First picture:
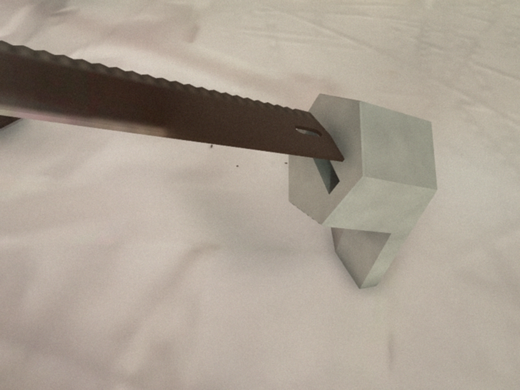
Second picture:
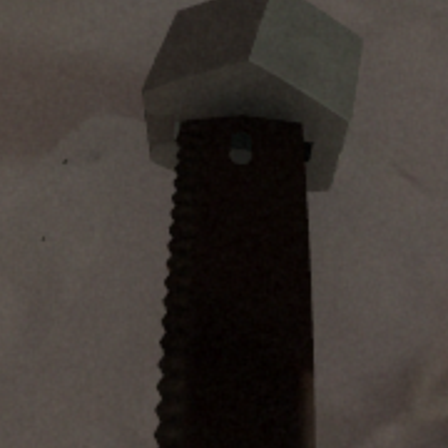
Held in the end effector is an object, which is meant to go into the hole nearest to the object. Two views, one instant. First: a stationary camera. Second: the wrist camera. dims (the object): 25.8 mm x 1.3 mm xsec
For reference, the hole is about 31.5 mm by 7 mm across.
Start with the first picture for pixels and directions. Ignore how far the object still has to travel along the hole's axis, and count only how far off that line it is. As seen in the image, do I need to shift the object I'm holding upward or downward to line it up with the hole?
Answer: downward

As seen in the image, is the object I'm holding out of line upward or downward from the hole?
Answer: upward

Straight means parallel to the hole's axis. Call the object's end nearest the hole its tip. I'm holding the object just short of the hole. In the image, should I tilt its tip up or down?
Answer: Down

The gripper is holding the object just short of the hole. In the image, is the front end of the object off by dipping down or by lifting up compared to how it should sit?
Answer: up

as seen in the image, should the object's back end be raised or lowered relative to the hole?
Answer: it should be raised.

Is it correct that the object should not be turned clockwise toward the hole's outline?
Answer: No

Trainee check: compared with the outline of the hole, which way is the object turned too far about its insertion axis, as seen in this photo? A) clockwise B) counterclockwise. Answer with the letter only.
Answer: B

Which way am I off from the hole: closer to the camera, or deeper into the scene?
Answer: Closer to the camera.

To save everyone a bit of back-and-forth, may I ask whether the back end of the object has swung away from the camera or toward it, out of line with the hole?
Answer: Toward

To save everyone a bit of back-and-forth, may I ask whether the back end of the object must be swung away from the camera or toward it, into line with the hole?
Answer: Away

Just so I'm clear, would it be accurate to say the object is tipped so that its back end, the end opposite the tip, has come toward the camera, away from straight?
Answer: Yes
